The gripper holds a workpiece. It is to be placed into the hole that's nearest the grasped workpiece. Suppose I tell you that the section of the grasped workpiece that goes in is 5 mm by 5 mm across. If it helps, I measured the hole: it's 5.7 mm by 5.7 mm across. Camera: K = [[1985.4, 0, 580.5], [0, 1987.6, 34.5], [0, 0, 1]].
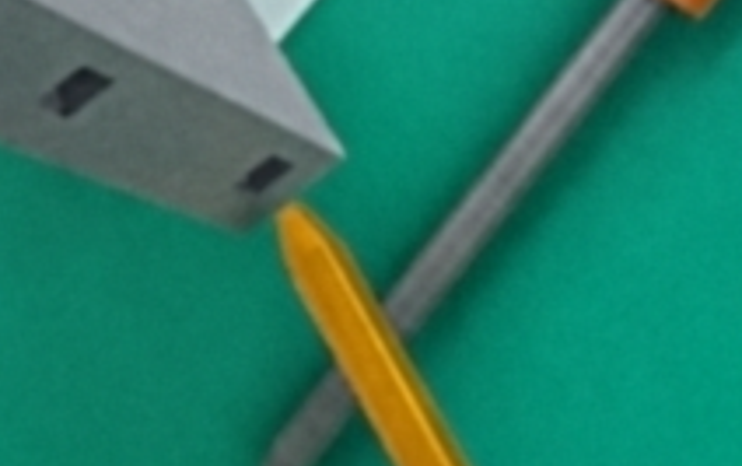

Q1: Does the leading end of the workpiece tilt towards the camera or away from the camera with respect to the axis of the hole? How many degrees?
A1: 6° towards
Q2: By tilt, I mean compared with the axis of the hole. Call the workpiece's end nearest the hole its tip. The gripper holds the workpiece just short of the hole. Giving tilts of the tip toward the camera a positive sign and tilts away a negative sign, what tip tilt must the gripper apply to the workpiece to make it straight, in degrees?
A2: -6°
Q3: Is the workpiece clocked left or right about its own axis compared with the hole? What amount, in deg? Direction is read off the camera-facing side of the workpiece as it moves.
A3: Unclear from this view: somewhere between 24° left and 10° right. I'd look again from closer, or from another side.
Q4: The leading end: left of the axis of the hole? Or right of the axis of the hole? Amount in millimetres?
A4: 0.5 mm right
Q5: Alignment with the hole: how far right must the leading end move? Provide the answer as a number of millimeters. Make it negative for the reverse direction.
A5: -0.5
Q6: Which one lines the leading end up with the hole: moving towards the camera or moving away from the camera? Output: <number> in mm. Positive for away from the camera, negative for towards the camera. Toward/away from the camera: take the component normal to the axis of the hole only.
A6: +0.1
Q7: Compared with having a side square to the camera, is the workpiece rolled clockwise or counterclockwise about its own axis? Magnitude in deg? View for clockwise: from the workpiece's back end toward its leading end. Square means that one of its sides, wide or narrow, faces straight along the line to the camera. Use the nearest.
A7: Hard to tell from this view: somewhere between 2° clockwise and 32° counterclockwise. I'd look again from closer, or from another side.
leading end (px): (288,208)
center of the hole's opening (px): (263,175)
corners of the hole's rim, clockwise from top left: (229,186), (272,153), (296,165), (254,197)
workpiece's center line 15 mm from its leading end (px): (356,330)
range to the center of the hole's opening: 21.3 cm
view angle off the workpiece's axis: 72°
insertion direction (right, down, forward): [-0.53, -0.75, 0.39]
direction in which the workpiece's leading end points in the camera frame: [-0.51, -0.80, 0.31]
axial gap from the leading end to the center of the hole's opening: 4.7 mm
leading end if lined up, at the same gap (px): (284,211)
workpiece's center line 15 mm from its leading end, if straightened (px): (358,324)
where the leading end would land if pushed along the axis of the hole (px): (267,173)
